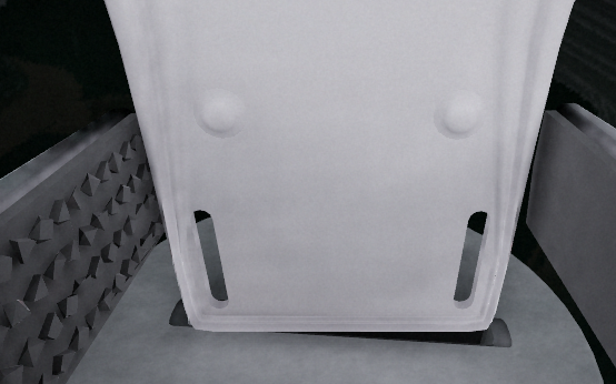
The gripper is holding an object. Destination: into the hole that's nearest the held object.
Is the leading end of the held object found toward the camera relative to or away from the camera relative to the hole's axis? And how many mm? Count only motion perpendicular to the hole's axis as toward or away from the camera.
Toward, 2.9 mm
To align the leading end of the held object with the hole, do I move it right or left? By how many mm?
Right, 0.2 mm
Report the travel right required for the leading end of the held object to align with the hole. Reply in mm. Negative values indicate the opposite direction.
0.2
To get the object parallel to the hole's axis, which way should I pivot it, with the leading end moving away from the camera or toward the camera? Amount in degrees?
Away, 0.8 degrees
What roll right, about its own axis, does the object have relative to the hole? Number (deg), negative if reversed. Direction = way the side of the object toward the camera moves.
1.5
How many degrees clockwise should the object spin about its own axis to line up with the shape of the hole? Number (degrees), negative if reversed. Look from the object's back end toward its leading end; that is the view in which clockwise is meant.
1.5
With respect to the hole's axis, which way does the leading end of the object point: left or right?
Right
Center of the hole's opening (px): (342, 321)
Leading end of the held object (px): (341, 322)
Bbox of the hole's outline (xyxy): [184, 299, 496, 345]
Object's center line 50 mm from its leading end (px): (340, 113)
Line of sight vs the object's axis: 45.1 degrees
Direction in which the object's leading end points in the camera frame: [-0.01, 0.89, 0.46]
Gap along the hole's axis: 2.6 mm
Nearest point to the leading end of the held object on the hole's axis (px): (342, 313)
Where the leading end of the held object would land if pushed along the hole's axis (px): (340, 331)
